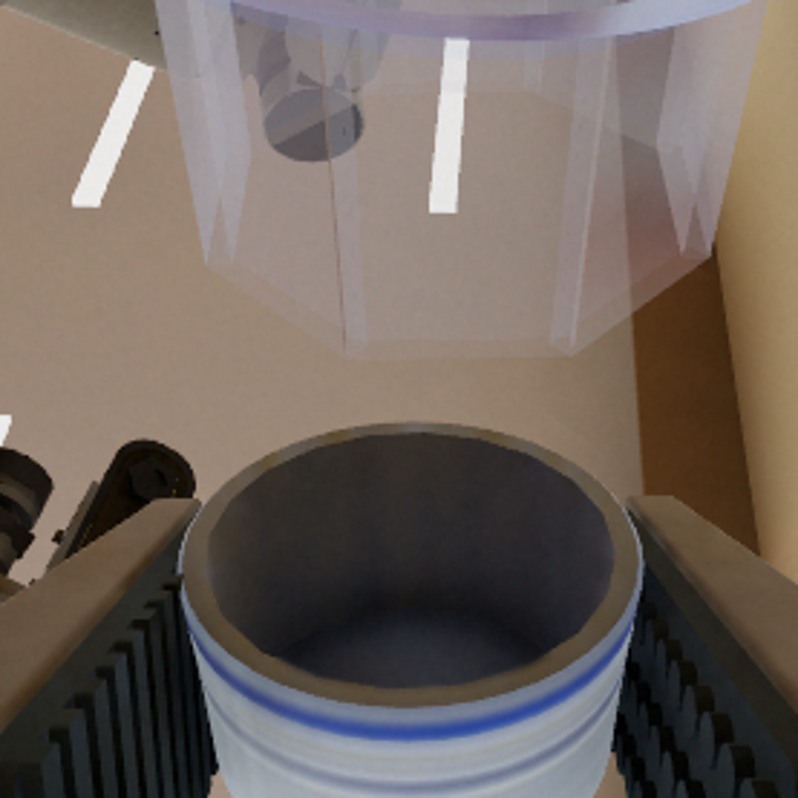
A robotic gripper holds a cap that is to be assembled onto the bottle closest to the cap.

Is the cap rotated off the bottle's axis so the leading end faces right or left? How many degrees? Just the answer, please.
0°
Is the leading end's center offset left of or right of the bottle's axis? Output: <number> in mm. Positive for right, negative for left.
-3.1
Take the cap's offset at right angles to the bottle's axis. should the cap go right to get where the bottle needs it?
yes
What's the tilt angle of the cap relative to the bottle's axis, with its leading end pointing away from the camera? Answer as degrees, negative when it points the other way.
11
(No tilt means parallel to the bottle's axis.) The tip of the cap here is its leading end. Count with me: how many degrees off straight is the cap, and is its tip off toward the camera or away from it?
11 degrees, away from the camera.
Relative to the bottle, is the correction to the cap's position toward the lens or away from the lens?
Away from the lens
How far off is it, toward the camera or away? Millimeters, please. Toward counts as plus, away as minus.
+2.0 mm
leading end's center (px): [409, 543]
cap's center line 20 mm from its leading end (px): [412, 728]
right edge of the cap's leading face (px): [642, 542]
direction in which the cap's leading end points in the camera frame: [-0.02, -0.73, -0.68]
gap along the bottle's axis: 26.1 mm
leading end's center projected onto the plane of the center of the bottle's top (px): [399, 224]
